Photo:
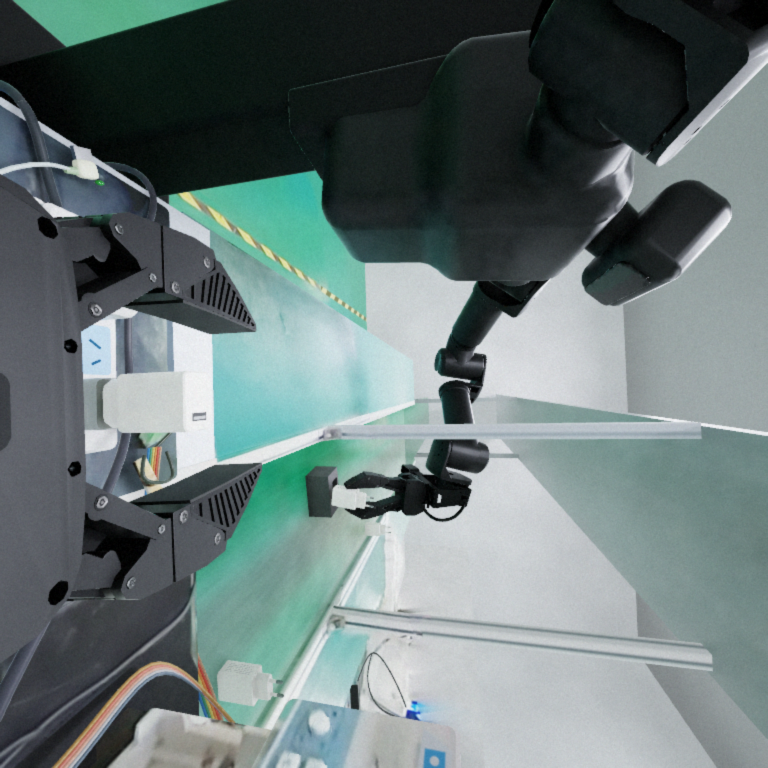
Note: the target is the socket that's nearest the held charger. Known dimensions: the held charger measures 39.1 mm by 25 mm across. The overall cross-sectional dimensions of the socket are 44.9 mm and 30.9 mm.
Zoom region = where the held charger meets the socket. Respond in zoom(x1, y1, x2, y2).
zoom(300, 440, 400, 540)
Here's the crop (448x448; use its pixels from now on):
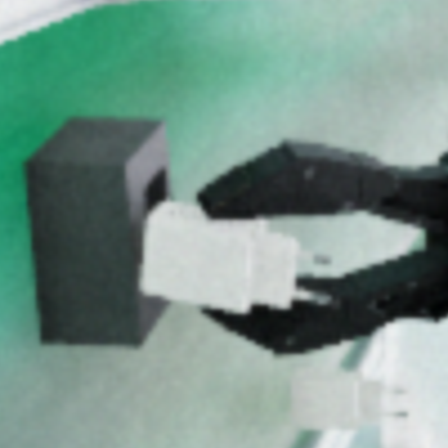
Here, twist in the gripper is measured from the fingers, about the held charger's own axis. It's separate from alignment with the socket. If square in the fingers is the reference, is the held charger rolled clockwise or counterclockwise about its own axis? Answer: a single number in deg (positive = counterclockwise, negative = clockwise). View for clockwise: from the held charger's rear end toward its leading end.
+2
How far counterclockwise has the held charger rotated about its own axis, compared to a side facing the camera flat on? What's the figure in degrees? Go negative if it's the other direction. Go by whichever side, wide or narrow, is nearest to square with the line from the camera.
+25
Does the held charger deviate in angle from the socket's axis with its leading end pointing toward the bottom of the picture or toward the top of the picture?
Up
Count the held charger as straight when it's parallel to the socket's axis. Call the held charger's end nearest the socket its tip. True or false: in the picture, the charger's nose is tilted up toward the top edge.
True
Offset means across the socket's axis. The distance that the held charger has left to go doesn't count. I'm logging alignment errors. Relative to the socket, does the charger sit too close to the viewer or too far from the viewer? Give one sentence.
It sits too close to the viewer.
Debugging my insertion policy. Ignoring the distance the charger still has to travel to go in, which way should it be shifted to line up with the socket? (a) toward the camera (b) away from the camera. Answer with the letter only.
b
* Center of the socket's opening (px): (158, 218)
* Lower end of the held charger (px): (152, 245)
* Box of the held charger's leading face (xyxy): [139, 197, 164, 295]
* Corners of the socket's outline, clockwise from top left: (164, 163), (171, 246), (151, 275), (144, 188)
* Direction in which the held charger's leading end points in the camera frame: [-0.97, -0.11, 0.22]
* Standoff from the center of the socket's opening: 8.2 mm
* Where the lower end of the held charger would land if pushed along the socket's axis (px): (136, 245)
